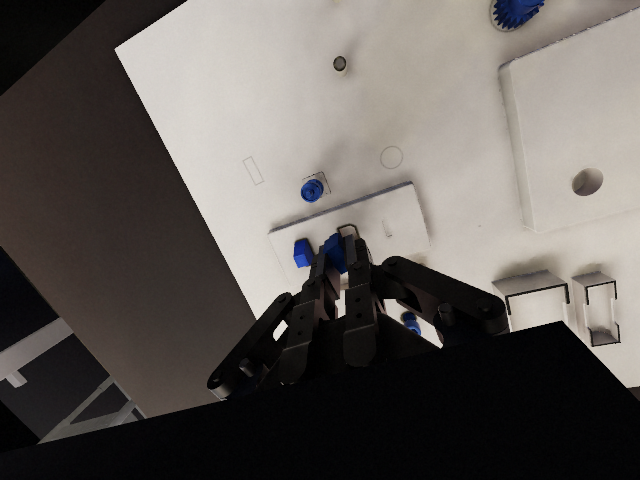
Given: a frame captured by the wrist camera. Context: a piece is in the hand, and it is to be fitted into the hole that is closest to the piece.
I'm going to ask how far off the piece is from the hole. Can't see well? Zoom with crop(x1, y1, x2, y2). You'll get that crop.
crop(290, 200, 390, 300)
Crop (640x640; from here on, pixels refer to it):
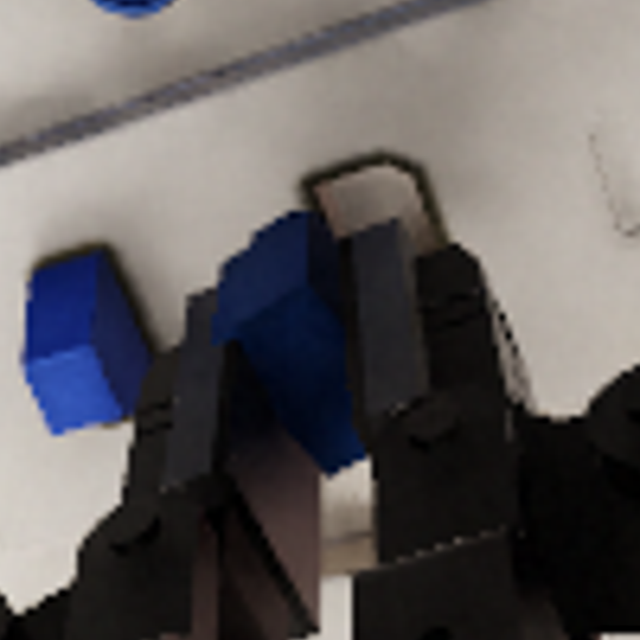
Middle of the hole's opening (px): (386, 247)
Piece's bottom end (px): (320, 269)
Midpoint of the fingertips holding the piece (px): (331, 355)
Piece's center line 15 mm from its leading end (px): (319, 332)
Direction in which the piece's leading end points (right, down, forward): [0.07, -0.46, 0.89]
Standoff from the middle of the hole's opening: 6 mm
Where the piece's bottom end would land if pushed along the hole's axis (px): (324, 251)
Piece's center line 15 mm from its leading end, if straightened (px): (309, 317)
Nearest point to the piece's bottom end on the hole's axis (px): (384, 264)
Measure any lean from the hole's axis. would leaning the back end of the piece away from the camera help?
no
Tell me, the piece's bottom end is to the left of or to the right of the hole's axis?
Left
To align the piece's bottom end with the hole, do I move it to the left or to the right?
Right
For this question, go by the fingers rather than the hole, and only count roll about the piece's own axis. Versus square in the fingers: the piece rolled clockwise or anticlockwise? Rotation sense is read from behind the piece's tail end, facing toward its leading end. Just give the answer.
Anticlockwise
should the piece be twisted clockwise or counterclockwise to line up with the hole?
clockwise
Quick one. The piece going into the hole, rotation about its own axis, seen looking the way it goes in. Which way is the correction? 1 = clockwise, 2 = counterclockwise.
1
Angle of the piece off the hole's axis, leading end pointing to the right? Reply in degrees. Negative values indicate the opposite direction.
-5
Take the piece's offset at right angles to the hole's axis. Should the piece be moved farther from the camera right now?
No
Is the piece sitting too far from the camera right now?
Yes
